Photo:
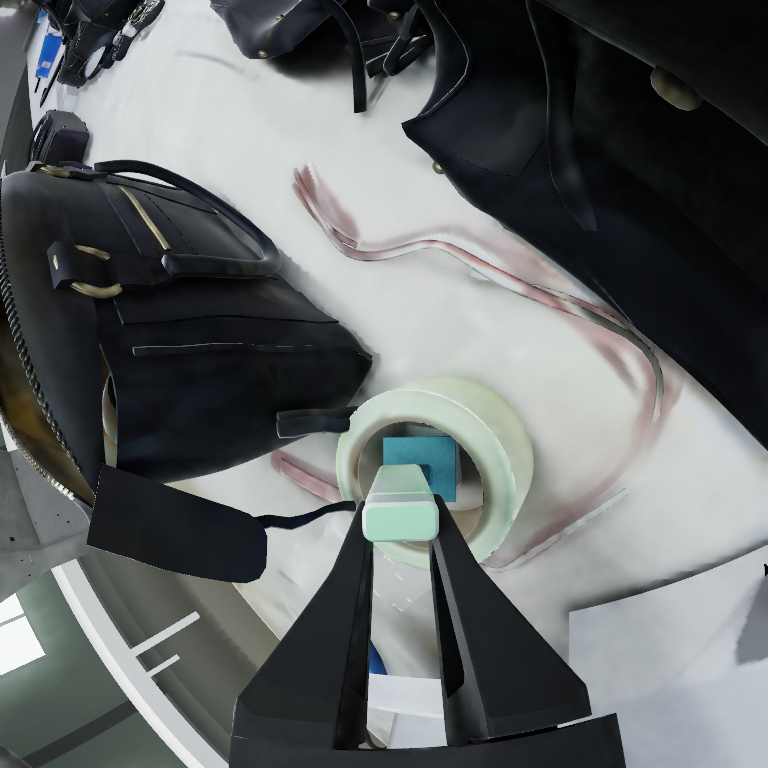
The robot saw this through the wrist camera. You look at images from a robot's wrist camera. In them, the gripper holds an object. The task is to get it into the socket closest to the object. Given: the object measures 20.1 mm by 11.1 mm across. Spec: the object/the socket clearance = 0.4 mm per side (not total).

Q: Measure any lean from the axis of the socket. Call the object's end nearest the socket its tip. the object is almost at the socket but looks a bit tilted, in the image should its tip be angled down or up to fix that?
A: its tip should be angled down.
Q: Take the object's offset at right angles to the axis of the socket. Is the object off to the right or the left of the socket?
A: It's off to the left.
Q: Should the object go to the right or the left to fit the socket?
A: It should go to the right.
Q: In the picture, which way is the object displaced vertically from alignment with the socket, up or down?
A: Up
